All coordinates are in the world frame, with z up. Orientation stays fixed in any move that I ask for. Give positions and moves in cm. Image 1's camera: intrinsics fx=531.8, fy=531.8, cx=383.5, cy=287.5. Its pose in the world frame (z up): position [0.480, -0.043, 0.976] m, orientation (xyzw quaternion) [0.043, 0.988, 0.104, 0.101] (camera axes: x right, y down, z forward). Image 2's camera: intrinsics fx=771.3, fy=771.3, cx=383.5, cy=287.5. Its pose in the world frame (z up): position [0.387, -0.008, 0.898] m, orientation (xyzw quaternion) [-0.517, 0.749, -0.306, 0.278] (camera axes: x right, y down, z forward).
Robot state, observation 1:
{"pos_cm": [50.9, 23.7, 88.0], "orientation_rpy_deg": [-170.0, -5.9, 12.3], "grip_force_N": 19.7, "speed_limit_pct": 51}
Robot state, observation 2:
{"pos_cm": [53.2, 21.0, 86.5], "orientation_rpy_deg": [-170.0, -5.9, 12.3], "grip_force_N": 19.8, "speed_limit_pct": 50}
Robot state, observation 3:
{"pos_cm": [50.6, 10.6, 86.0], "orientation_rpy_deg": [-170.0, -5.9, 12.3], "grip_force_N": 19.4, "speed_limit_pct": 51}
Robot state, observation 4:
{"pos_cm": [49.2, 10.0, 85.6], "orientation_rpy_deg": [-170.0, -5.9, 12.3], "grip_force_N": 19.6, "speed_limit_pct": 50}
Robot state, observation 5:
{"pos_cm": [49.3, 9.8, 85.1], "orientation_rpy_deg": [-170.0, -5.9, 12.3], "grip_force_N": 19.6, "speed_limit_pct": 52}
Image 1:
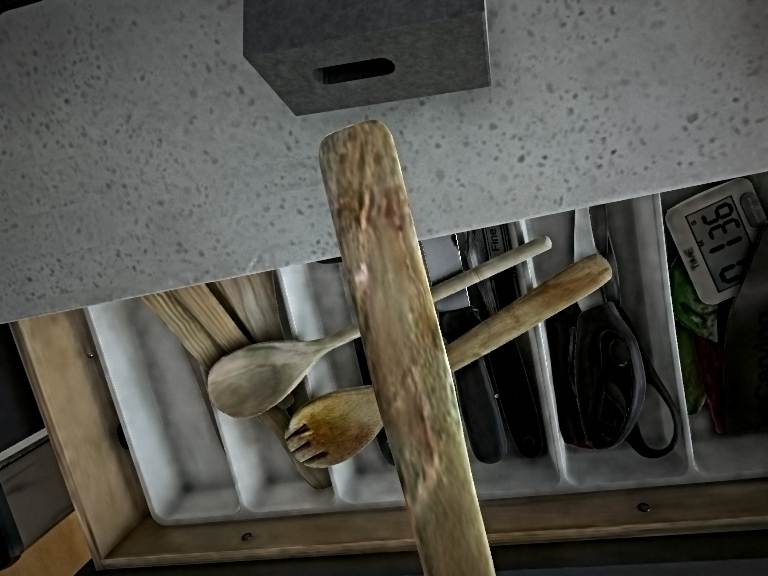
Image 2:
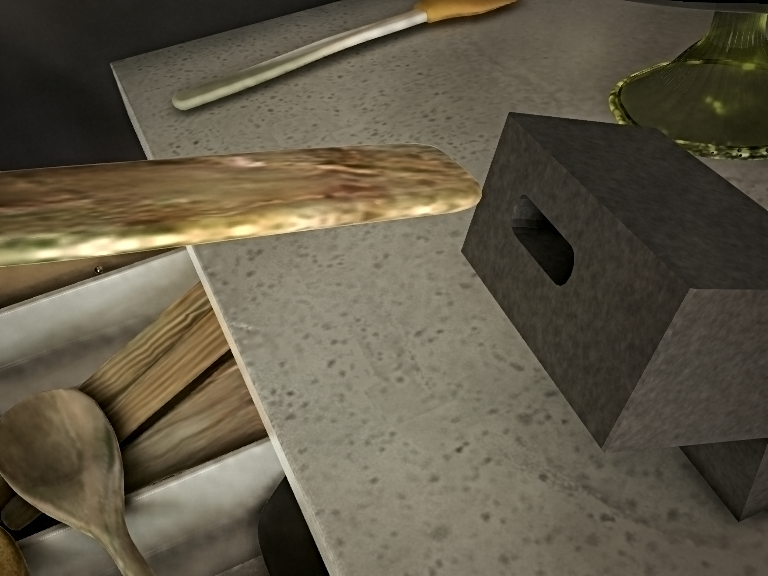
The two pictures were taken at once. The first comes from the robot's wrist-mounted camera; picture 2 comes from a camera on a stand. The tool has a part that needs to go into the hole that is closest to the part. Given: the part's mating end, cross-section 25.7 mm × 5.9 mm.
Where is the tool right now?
[49.3, 9.8, 85.1]
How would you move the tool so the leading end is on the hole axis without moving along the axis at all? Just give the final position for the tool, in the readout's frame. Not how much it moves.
[49.6, 10.5, 83.3]
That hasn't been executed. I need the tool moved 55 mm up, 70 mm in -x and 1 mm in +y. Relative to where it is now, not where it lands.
[-7.0, 0.1, 5.5]
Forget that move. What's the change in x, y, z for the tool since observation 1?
[-1.6, -13.9, -2.9]
